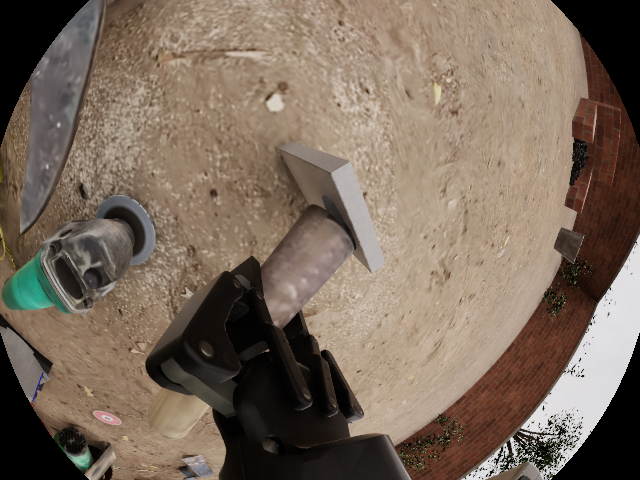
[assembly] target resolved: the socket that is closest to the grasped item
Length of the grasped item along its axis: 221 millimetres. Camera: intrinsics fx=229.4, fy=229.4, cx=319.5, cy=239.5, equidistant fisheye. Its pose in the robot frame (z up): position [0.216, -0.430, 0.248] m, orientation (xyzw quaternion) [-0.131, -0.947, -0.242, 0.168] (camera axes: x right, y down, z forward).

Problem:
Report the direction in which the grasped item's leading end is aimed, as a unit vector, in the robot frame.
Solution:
[-0.87, -0.36, -0.33]

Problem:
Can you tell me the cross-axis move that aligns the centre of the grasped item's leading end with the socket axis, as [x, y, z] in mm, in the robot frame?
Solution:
[-0.4, 1.5, -3.4]

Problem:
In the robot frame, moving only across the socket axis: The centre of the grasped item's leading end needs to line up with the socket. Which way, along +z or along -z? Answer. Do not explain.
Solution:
-z

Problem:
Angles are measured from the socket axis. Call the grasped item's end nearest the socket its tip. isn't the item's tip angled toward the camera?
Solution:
no

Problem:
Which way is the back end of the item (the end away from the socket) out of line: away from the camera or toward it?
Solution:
Toward it

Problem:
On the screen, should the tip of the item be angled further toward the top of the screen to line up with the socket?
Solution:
No

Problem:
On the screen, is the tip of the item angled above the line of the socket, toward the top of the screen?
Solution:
Yes

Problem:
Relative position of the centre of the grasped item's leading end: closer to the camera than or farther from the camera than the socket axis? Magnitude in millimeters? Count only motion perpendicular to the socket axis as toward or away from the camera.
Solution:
Unclear from this view: somewhere between 13.0 mm closer and 3.0 mm farther. I'd look again from closer, or from another side.

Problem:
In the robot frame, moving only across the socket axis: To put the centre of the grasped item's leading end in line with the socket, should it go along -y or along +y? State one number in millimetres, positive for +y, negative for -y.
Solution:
1.5

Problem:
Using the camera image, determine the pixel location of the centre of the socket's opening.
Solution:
(339, 223)

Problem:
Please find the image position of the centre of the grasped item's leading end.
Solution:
(330, 229)

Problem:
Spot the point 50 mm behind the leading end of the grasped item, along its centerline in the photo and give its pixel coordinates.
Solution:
(290, 277)

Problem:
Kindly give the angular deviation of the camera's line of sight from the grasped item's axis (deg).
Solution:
68 degrees

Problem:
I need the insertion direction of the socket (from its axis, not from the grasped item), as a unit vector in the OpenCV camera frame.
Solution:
[0.82, -0.56, 0.10]

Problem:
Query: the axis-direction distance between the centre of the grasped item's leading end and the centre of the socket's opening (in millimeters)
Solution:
9.4 mm

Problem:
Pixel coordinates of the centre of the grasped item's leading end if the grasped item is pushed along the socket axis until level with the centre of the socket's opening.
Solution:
(340, 223)
